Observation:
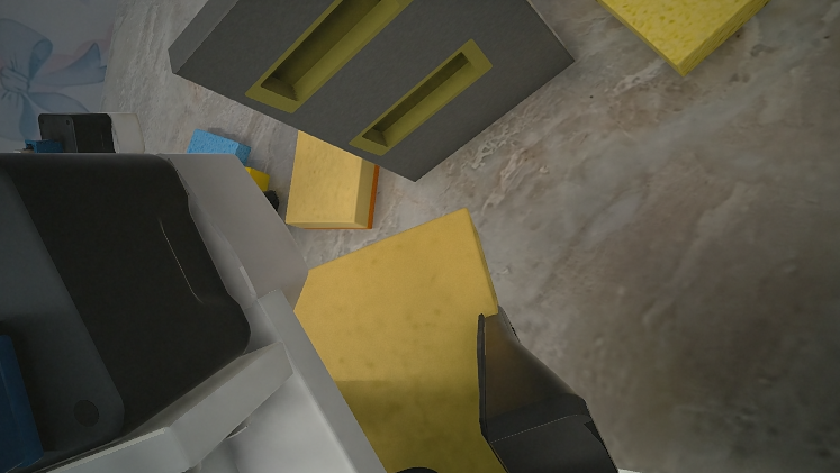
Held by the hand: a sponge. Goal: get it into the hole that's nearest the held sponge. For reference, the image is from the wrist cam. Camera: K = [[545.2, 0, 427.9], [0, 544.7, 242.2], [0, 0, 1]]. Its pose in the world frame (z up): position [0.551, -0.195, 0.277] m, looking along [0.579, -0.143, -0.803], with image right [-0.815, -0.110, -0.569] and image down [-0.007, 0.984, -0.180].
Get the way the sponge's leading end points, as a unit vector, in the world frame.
[0.44, -0.89, -0.04]

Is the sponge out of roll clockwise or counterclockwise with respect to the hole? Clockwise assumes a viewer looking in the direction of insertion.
clockwise

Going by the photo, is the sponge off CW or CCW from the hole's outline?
It's off 16° CW.

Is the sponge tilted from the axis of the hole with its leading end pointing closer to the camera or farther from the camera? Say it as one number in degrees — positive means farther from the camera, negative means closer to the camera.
-1

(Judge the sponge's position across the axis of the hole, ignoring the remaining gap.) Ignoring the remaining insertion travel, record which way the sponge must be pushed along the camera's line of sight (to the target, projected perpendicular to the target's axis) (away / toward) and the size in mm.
Toward, 2 mm

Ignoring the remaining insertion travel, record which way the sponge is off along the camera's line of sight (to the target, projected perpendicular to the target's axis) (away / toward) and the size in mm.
Away, 2 mm

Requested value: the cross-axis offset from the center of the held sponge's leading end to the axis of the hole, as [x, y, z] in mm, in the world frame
[-6.4, -4.0, -1.9]

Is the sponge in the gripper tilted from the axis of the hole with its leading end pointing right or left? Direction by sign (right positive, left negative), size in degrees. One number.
6

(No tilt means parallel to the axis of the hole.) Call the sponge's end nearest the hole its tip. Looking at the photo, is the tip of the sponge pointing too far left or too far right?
It's pointing too far right.

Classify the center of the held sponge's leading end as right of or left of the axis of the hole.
left

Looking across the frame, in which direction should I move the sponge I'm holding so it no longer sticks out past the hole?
To the right.

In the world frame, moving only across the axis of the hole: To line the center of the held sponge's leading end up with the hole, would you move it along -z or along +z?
-z
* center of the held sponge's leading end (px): [385, 251]
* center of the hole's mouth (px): [329, 45]
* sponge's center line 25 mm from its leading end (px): [400, 316]
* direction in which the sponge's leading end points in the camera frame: [-0.24, -0.88, 0.42]
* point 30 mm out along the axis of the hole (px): [348, 94]
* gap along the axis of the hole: 103 mm
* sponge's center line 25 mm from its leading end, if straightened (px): [407, 313]
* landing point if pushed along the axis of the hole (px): [315, 54]
